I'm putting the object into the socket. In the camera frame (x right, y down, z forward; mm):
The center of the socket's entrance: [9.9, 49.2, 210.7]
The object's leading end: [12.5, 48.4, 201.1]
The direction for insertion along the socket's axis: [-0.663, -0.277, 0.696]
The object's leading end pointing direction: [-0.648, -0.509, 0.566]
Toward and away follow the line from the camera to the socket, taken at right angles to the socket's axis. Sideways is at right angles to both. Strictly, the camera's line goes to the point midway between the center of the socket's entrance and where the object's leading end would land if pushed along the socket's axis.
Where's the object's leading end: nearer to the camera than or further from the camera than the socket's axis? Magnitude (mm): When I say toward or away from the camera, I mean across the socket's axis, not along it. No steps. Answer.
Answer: 5.7 mm nearer
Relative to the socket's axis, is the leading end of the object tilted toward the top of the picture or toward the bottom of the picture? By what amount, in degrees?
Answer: 10.3° up
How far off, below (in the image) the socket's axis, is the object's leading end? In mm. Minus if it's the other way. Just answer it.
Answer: -0.4
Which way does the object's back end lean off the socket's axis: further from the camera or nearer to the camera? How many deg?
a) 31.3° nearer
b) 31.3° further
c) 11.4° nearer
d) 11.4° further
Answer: d
